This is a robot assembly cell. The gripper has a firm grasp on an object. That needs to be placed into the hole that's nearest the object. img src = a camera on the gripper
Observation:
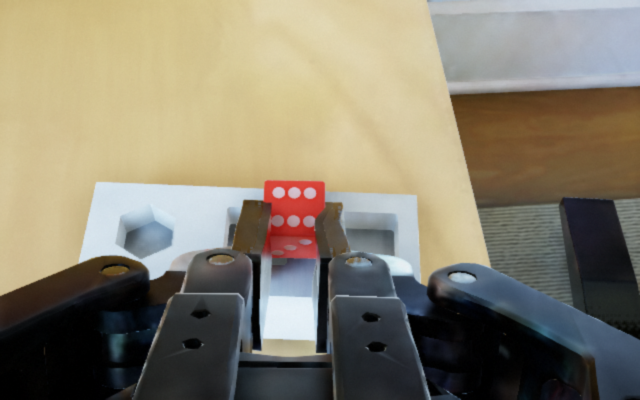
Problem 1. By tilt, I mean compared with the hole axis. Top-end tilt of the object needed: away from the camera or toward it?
The top end needs tilting 5° away from the camera.

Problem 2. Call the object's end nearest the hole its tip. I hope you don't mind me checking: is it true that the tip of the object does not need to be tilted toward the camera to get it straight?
No

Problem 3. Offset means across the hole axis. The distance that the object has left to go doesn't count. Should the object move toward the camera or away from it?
away

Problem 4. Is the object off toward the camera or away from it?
toward

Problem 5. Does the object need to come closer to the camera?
No.

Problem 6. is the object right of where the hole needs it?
yes

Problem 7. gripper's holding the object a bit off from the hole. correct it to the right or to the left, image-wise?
to the left
